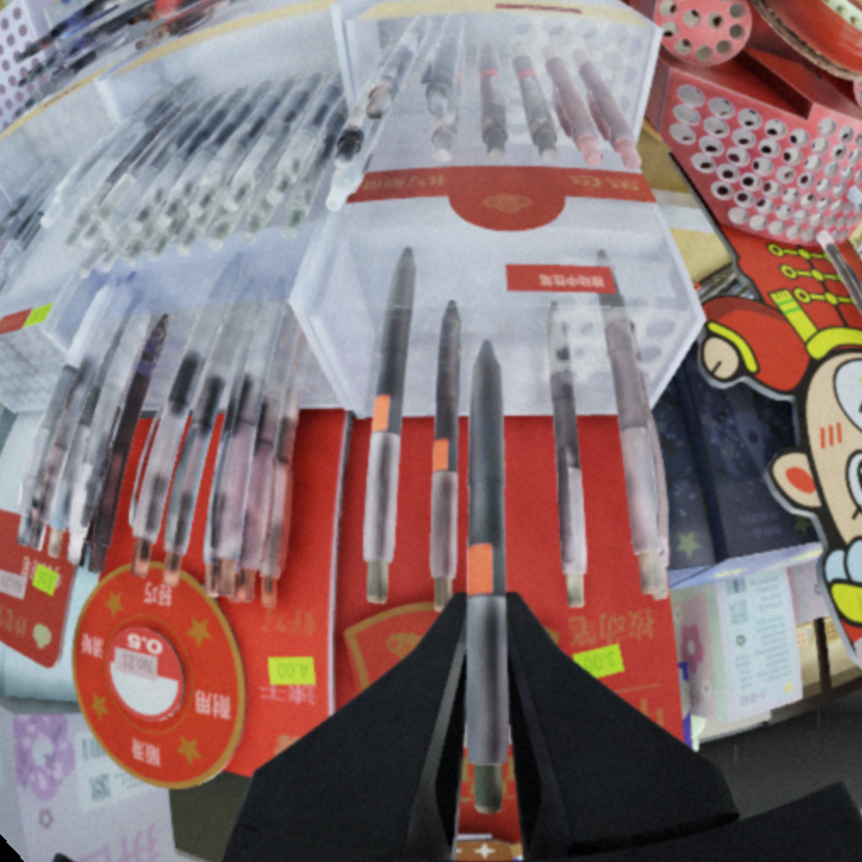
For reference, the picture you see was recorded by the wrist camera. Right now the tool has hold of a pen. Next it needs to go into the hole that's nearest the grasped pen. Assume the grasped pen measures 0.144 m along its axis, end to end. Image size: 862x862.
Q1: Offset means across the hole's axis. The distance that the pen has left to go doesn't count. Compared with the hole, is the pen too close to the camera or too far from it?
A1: Too close
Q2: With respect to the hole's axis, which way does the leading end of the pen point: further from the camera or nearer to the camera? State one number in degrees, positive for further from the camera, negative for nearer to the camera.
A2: 7
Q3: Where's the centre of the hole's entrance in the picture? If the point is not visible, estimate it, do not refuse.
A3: [486, 327]
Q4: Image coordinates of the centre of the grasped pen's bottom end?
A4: [486, 341]
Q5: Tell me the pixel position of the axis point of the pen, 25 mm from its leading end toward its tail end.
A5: [486, 396]
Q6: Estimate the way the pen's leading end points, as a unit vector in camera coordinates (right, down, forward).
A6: [-0.01, -0.80, 0.59]
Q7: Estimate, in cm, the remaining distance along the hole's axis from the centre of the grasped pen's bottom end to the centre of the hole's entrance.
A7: 0.9 cm
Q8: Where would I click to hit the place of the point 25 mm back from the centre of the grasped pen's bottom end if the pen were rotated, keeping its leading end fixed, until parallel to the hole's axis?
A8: [487, 401]
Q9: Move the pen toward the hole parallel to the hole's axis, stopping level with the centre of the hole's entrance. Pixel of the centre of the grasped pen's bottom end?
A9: [486, 322]
